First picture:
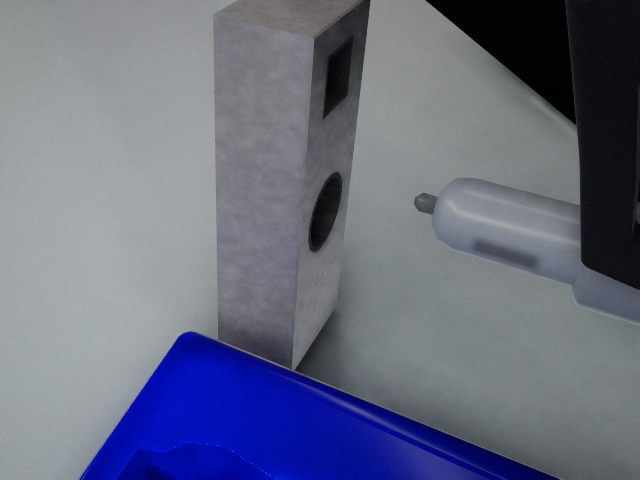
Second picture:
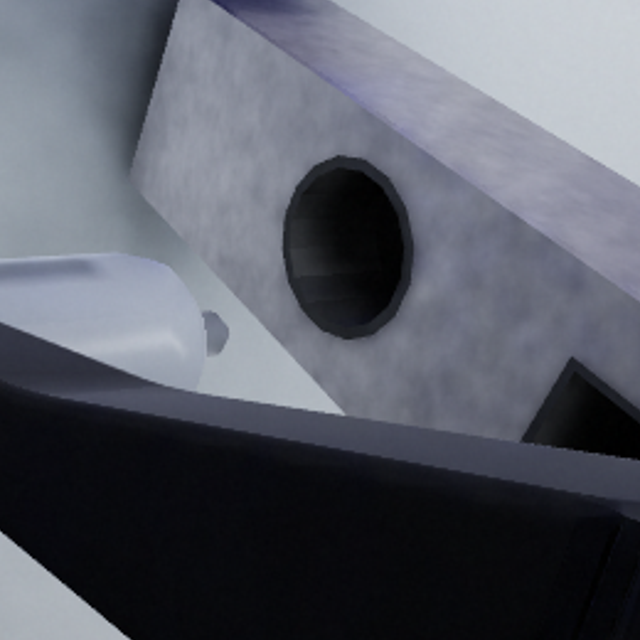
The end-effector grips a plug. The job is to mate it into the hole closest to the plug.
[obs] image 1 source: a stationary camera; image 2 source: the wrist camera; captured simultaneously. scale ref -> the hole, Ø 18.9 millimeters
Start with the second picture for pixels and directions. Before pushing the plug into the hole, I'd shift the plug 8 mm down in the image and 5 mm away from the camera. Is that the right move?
Not yet. That move goes the wrong way. Shift the plug 8 mm up in the image and 5 mm away from the camera. Then slide it straight in.
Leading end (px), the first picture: [415, 200]
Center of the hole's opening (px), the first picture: [325, 212]
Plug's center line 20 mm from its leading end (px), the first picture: [493, 222]
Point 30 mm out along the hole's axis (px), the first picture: [435, 246]
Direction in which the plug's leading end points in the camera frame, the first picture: [-0.92, -0.29, 0.28]
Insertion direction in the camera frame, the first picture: [-0.91, -0.29, 0.28]
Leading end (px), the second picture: [223, 332]
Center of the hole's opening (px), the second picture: [342, 247]
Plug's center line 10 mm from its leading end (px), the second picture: [143, 340]
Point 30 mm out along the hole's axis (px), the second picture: [127, 261]
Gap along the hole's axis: 22 mm
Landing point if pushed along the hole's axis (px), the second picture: [381, 316]
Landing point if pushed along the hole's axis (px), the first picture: [333, 176]
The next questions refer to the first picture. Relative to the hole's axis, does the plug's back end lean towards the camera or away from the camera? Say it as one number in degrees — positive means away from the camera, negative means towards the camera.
0
